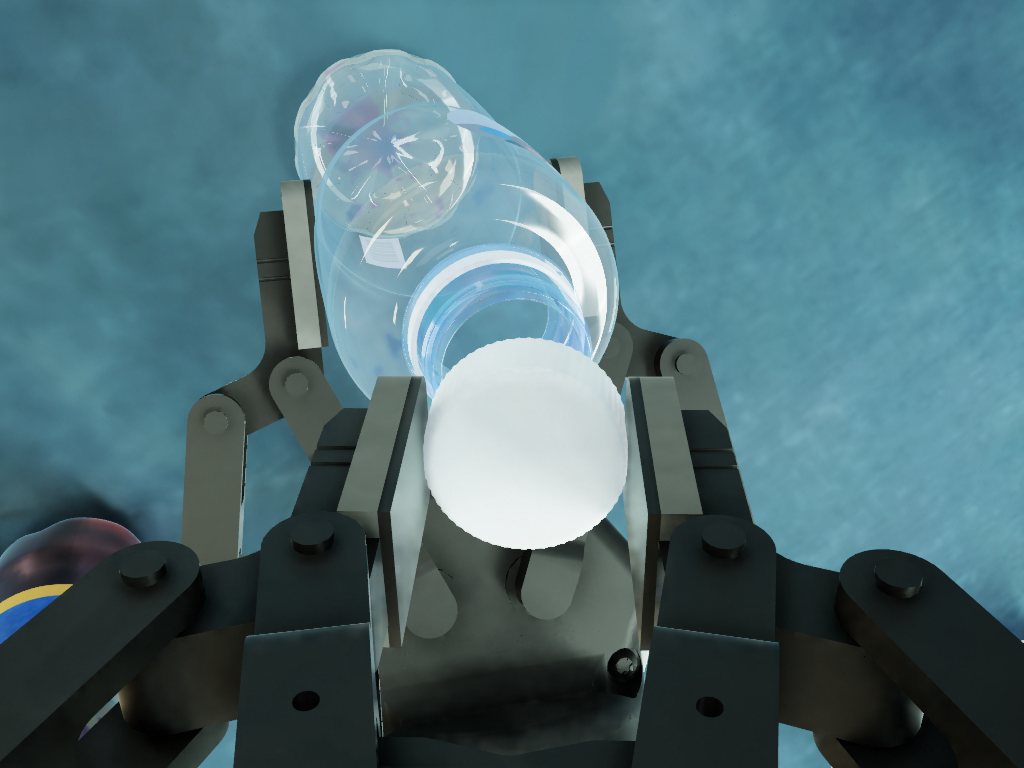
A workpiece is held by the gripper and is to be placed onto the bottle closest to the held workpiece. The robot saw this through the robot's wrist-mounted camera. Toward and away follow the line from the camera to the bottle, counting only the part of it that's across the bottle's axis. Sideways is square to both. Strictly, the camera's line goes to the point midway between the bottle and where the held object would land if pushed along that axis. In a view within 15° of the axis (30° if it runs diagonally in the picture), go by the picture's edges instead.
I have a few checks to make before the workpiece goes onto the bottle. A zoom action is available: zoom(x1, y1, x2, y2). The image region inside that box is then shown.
zoom(350, 220, 720, 590)
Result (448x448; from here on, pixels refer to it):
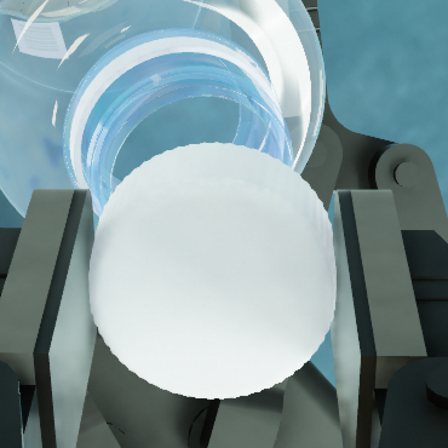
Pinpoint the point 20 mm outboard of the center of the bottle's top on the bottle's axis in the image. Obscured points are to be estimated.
[234, 243]
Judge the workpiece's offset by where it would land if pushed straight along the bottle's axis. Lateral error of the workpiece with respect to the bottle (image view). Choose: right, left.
Left
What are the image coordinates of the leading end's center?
[214, 253]
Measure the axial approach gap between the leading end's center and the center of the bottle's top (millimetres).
11.5
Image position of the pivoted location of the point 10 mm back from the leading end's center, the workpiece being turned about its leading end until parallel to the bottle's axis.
[233, 288]
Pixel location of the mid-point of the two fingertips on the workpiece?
[212, 279]
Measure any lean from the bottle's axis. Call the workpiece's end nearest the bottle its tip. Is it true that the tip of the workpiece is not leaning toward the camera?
Yes
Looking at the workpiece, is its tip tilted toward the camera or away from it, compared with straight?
away
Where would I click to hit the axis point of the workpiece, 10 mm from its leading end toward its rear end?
[212, 289]
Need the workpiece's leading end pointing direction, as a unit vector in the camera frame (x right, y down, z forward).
[0.04, -0.41, 0.91]
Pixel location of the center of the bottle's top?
[198, 179]
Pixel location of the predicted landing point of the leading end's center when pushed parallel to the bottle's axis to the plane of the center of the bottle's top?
[195, 216]
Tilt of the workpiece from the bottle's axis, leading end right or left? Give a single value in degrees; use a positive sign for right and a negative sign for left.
+13
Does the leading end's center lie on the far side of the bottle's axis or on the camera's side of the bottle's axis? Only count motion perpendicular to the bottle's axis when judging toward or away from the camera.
Far side
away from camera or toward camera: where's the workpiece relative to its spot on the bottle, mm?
away from camera, 4.8 mm
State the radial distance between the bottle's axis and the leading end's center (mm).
5.6
